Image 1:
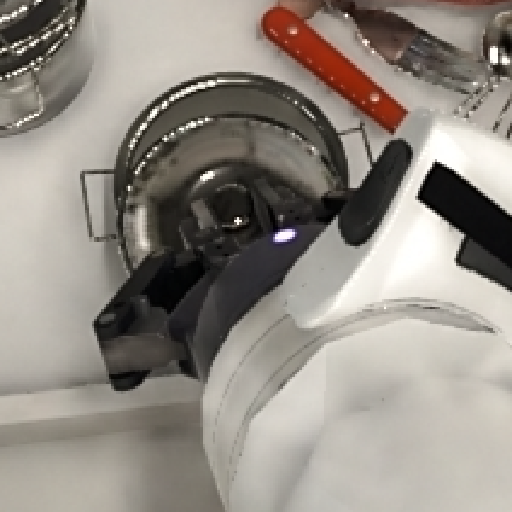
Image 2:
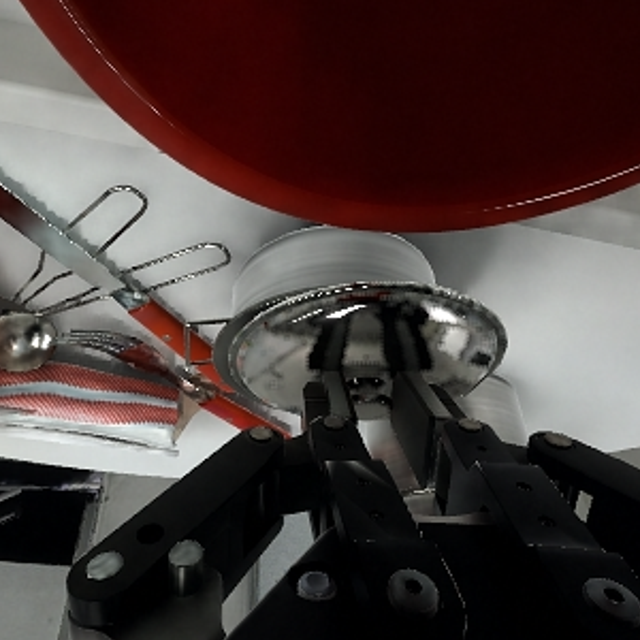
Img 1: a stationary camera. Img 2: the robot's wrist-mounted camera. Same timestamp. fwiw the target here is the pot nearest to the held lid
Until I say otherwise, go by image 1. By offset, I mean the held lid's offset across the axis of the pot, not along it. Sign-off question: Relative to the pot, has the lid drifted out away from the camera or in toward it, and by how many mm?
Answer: In toward the camera, 22 mm
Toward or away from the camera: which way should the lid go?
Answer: Away from the camera
